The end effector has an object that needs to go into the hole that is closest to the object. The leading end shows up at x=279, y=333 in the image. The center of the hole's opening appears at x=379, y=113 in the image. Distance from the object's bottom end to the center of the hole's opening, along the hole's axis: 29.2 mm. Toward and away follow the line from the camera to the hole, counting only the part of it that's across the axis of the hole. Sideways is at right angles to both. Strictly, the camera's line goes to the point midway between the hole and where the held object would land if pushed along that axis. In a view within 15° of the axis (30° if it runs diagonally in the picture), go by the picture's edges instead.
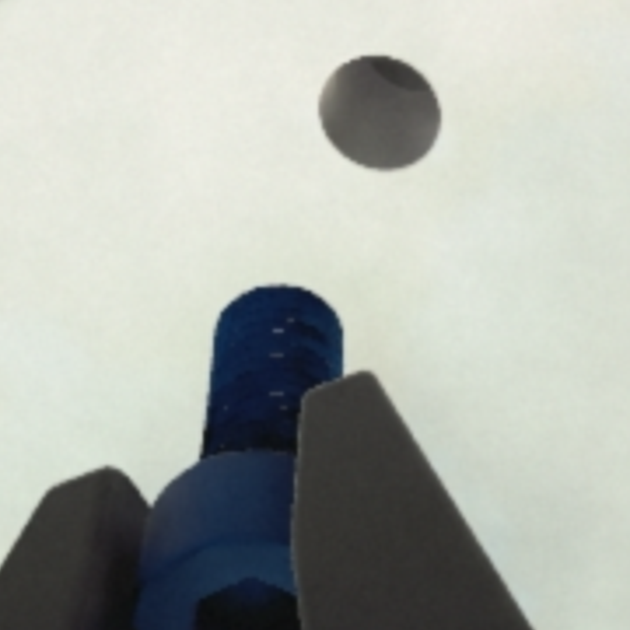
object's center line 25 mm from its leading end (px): x=255, y=594
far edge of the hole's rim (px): x=355, y=162
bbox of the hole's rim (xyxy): [319, 56, 438, 169]
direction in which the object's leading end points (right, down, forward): [0.05, -0.55, 0.83]
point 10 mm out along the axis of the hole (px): x=348, y=174
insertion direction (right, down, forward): [0.25, -0.51, 0.82]
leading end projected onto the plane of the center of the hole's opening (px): x=378, y=133
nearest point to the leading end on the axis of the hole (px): x=279, y=312
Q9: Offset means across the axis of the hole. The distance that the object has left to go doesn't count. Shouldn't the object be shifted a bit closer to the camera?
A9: Yes
